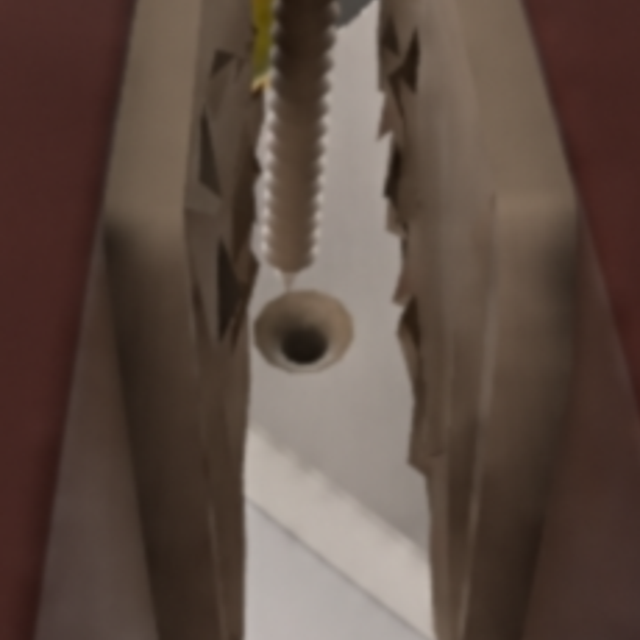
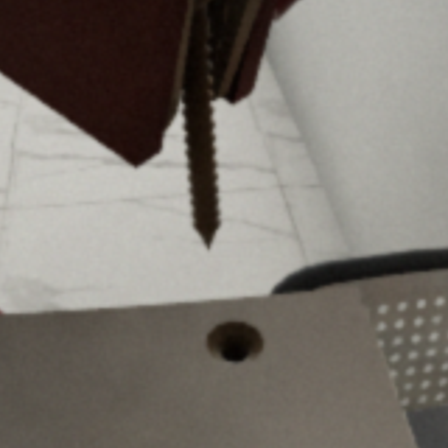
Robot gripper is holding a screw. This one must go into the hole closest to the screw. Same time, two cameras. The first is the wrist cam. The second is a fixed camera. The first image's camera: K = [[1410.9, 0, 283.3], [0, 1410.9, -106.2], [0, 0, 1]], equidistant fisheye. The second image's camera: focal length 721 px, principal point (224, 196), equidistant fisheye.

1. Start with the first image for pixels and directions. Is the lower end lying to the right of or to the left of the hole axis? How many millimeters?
1 mm left
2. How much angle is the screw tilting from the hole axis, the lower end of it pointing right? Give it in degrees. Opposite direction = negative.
-5
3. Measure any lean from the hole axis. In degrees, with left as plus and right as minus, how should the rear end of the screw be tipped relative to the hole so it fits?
+5°
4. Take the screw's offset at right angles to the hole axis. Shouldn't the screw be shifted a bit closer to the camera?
No
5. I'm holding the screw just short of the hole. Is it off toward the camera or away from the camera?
It's off toward the camera.
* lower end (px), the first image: (287, 291)
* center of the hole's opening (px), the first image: (303, 330)
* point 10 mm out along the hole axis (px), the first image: (297, 254)
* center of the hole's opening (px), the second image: (235, 342)
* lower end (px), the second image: (208, 251)
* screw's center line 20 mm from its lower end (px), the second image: (198, 119)
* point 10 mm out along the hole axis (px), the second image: (237, 289)
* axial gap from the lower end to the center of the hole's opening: 13 mm
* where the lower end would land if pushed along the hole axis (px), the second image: (208, 321)
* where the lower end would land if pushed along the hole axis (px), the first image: (295, 389)
